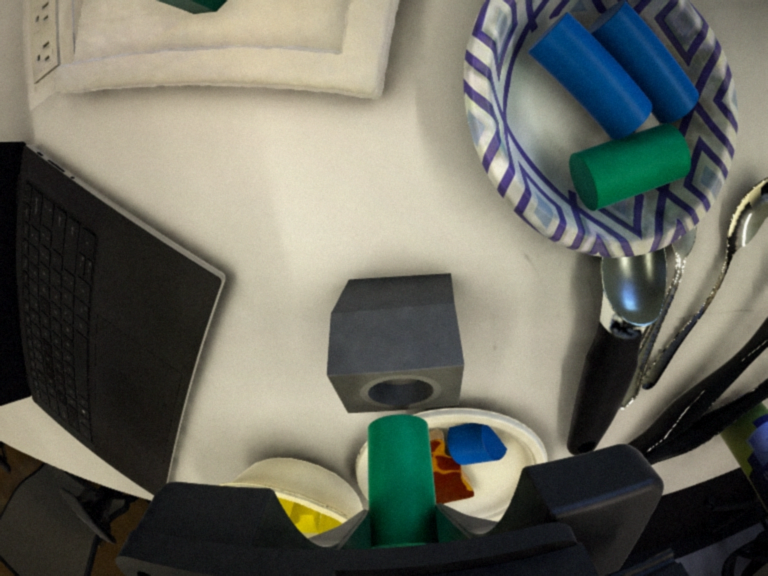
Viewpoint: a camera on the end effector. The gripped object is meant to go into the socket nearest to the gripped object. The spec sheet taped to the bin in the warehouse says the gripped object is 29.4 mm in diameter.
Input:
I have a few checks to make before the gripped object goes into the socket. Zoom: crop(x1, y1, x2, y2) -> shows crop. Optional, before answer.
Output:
crop(280, 286, 570, 576)
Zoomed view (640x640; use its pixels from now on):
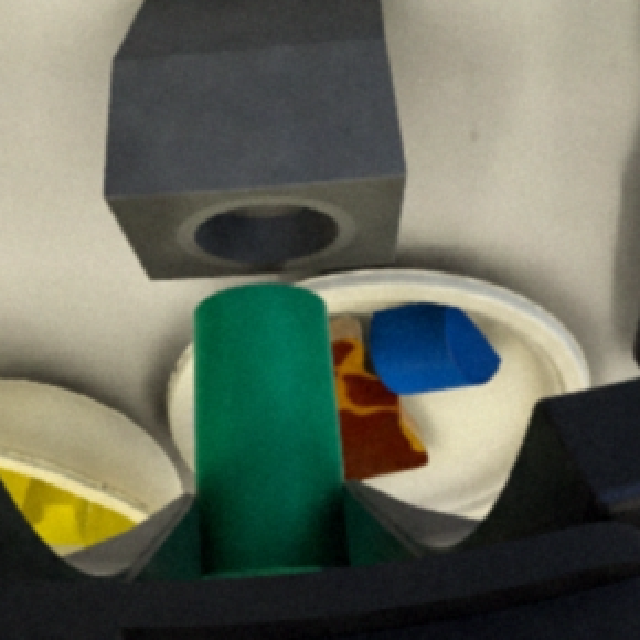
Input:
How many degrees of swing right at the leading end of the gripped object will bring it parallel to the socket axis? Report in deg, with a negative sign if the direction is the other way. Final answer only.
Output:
+0.9
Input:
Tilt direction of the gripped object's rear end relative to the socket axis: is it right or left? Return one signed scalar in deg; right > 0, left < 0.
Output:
+0.9
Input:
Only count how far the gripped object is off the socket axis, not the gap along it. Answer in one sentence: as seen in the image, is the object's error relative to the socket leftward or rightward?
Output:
Its error is leftward.
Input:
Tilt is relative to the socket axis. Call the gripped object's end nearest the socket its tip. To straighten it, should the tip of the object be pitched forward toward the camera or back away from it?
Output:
The tip should be pitched forward toward the camera.
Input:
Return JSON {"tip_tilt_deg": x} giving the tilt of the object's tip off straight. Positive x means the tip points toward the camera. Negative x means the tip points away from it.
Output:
{"tip_tilt_deg": -7.0}
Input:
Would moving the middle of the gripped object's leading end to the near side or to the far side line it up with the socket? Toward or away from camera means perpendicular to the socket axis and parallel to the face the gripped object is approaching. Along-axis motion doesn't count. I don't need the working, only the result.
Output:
Near side
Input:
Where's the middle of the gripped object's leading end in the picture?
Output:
(260, 312)
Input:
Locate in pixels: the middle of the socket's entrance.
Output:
(266, 235)
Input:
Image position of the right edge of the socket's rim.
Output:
(339, 231)
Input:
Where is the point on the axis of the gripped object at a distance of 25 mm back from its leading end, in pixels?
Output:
(266, 418)
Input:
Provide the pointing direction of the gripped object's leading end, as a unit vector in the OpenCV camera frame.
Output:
[-0.03, -0.69, 0.73]
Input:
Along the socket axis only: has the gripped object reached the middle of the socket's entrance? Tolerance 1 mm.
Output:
No
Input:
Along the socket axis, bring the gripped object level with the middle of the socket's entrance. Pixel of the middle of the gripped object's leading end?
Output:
(257, 255)
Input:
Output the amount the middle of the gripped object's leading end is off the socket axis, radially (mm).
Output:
11.1
